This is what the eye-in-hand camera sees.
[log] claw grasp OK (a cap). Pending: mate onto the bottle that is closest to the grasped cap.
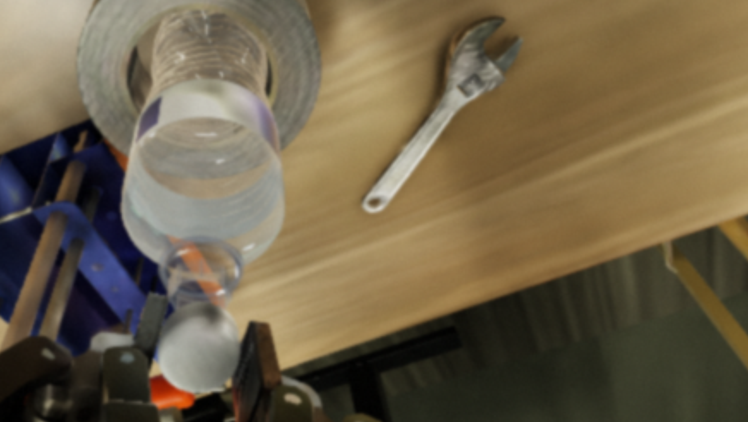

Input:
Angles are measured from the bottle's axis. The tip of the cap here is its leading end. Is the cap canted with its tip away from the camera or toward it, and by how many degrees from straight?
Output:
Tip away from the camera, 26°
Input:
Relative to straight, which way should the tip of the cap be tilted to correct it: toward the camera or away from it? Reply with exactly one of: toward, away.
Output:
toward
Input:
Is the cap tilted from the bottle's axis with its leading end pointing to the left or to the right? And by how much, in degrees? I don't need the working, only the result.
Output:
0°
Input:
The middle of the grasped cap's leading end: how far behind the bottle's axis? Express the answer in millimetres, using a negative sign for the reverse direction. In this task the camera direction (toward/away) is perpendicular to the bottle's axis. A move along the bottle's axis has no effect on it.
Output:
8.5
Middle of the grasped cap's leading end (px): (199, 339)
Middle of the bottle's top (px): (200, 298)
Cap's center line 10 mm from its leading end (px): (199, 353)
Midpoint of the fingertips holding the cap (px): (200, 331)
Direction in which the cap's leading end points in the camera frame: [-0.03, -0.27, 0.96]
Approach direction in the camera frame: [-0.01, -0.66, 0.75]
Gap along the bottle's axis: 10.4 mm
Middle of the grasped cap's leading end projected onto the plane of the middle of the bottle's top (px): (200, 315)
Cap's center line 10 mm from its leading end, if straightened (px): (199, 364)
